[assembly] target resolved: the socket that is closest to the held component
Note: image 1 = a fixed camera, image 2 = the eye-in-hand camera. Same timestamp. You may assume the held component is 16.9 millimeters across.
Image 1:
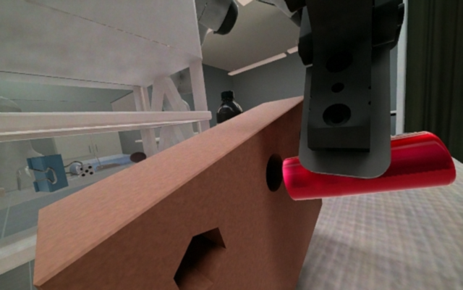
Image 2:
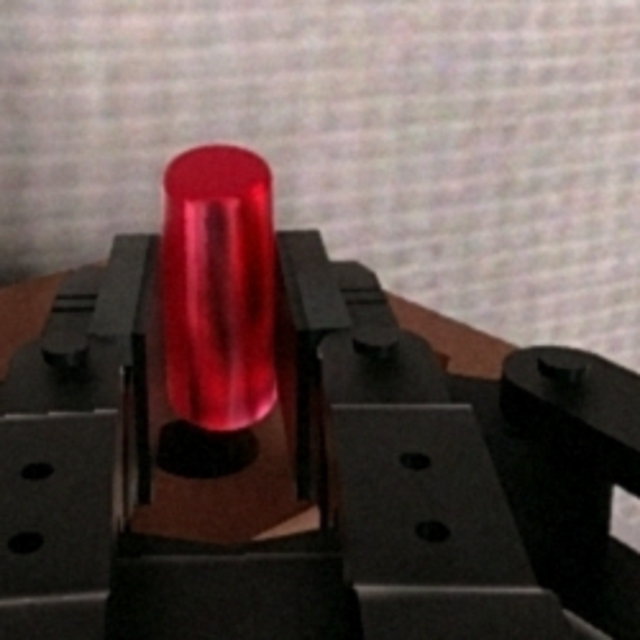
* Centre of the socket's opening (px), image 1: x=275, y=172
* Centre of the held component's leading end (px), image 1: x=290, y=178
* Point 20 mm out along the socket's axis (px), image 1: x=323, y=178
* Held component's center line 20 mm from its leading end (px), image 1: x=347, y=170
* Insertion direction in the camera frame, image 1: [-0.76, 0.00, 0.65]
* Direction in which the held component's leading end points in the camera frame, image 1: [-0.79, 0.26, 0.56]
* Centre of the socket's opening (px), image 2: x=202, y=446
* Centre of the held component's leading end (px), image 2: x=222, y=389
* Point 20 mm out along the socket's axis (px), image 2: x=202, y=328
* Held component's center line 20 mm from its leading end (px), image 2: x=220, y=290
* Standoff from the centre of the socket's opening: 9 mm
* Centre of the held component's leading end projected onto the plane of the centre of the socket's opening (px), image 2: x=222, y=438
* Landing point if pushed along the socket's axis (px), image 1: x=271, y=176
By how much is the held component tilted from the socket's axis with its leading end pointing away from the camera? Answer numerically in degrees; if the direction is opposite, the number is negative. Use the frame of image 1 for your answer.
-2
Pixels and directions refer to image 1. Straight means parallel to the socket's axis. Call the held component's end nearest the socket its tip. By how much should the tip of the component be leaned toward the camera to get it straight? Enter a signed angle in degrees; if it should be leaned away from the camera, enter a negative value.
-2°
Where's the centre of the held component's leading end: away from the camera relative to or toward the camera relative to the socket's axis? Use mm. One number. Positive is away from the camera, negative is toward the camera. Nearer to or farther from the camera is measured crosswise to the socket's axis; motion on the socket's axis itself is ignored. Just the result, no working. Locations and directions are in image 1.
-3
